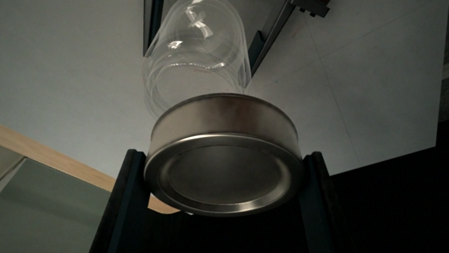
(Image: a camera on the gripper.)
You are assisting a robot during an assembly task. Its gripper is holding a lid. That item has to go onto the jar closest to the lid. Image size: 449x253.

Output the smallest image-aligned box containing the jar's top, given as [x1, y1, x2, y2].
[143, 61, 242, 138]
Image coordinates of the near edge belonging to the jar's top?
(194,61)
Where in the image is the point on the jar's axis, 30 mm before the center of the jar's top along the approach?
(188,144)
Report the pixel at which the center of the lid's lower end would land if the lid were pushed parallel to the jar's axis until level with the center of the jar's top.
(224,108)
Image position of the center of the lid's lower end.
(224,150)
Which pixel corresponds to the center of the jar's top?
(194,106)
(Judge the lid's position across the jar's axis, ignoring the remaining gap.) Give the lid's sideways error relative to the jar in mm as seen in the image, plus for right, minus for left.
+19 mm
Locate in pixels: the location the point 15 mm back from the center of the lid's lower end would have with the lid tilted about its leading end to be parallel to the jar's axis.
(224,176)
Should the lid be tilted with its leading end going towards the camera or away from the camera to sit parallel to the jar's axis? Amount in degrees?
1 deg towards
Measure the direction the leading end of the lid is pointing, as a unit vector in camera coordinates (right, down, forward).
[0.00, -0.71, 0.70]
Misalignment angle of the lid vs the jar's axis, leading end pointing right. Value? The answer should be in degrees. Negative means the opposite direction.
0
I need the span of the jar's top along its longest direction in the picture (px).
101
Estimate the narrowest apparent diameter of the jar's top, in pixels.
75
